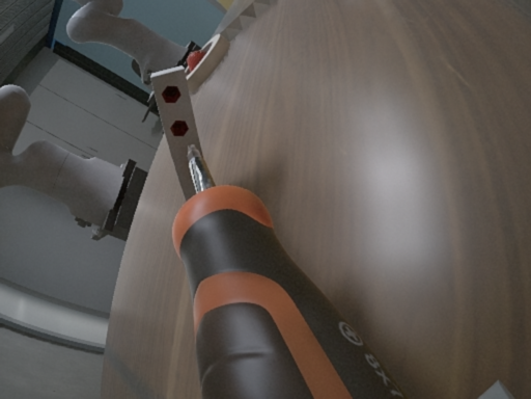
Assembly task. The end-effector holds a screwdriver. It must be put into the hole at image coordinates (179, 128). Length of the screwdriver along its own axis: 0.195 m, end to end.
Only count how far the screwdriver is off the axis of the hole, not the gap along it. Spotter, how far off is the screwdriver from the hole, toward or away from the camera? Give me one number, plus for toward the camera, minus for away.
-7.9 mm
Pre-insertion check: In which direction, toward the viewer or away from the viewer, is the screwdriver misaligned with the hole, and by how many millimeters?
Away from the viewer, 7.9 mm
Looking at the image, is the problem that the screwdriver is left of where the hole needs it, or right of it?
It's right of it.
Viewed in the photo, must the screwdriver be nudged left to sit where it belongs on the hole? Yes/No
Yes
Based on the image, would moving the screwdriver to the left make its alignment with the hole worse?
No
